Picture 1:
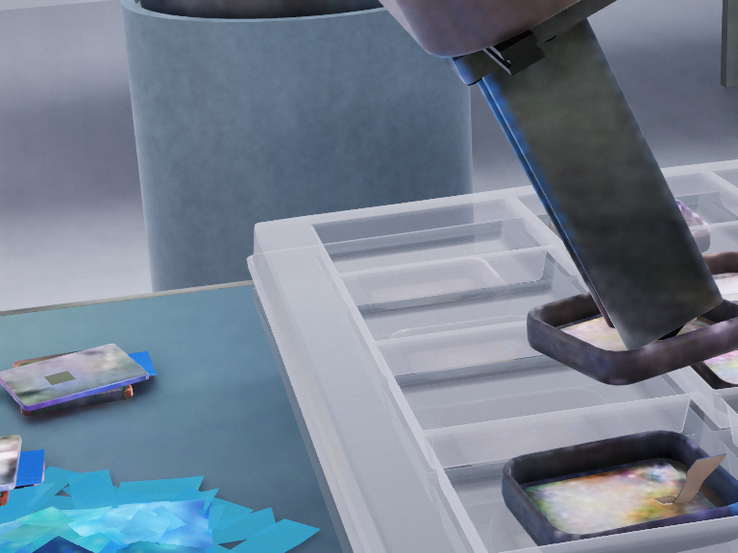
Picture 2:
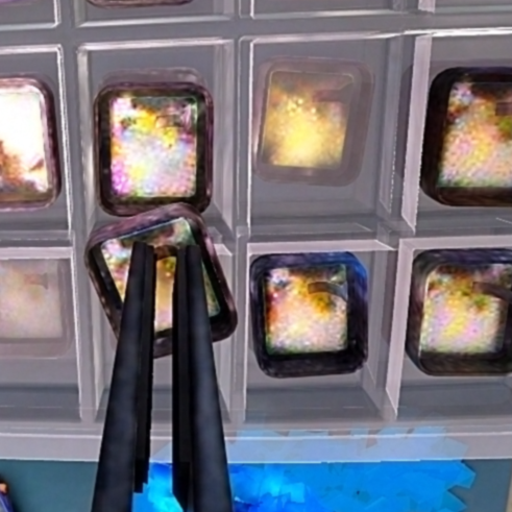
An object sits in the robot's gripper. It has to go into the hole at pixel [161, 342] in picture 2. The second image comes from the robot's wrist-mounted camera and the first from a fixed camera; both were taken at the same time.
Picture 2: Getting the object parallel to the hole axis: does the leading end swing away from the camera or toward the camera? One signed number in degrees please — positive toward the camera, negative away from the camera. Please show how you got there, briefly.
If it were straight, the object would be seen about 32° from end-on
It's seen about 33° from end-on
Its tail end leans 33 - 32 = 1° away from the camera, so its leading end points toward the camera
Answer: -1
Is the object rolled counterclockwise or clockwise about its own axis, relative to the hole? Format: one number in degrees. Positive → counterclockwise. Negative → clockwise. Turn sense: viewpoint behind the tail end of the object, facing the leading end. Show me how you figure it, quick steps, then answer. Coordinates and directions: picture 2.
Across its leading end, its midline runs from (106, 289) to (217, 256)
Matched to the hole, that would run from (102, 273) to (220, 274)
So it's rolled about 19° counterclockwise
Answer: 19
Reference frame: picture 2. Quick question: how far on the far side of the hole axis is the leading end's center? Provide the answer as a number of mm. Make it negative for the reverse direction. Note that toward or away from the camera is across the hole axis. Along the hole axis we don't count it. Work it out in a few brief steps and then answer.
Picture 2: leading end at (160, 273), hole at (161, 342)
Picture 1: leading end at (636, 345), hole at (529, 368)
Let g be the gap along the axis, d the offset away from picture 2's camera, and s the offset to the right in picture 2
s ≈ 0.6 mm
In picture 2 it looks -19.7 mm out along the axis: 0.64 g + 0.76 d = -19.7
In picture 1 it looks 5.4 mm out along the axis: 0.91 g - 0.12 d - 0.39 s = 5.4
Solving: g = 2.5 mm, d = -28.0 mm
Answer: -28.0
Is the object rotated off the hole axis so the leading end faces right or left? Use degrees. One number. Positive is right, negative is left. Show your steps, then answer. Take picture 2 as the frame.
Leading end at (160, 273)
10 mm back along its center line: (160, 292)
If it were straight, that would be at (161, 292)
The difference has a component of 0.7 px left
At about 3.24 px/mm, that's 0.7 / 3.24 = 0.2 mm
Its tail end leans asin(0.2 / 10) = 1° that way, so its leading end points right
Answer: 1
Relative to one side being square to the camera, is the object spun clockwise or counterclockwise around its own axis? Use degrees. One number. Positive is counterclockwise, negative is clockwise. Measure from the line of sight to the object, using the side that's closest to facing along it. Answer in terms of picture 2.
20
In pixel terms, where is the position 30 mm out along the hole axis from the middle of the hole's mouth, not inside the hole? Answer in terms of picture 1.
(527, 255)
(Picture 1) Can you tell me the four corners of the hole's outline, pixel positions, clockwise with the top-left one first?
(378, 348), (621, 316), (694, 391), (422, 429)
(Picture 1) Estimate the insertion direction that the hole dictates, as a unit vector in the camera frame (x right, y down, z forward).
[0.06, 0.94, 0.35]
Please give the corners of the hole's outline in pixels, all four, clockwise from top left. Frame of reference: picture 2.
(86, 255), (234, 255), (231, 422), (95, 420)
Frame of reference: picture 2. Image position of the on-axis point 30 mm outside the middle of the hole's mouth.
(163, 421)
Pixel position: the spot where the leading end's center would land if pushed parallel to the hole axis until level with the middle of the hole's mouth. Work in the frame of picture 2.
(160, 269)
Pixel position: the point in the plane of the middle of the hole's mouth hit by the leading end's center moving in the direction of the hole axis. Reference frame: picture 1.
(636, 354)
